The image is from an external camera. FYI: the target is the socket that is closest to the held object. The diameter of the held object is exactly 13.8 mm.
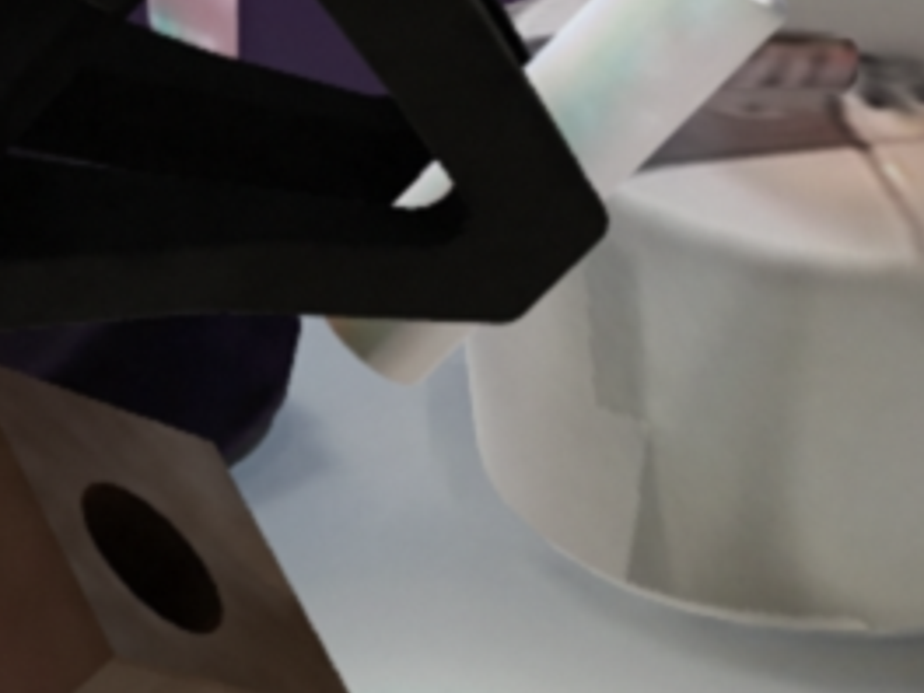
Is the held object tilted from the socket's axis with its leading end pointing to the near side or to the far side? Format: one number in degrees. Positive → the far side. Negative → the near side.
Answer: 4

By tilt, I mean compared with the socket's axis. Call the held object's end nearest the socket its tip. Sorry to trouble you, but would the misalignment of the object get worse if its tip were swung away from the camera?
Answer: Yes

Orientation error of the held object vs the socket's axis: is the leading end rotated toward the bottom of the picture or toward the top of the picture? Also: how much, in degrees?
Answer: 3 deg down
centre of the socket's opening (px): (152, 557)
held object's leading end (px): (368, 333)
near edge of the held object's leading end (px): (347, 352)
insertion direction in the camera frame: [-0.68, 0.62, 0.40]
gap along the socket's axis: 31.3 mm
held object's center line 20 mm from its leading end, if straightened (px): (518, 196)
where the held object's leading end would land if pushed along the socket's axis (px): (147, 534)
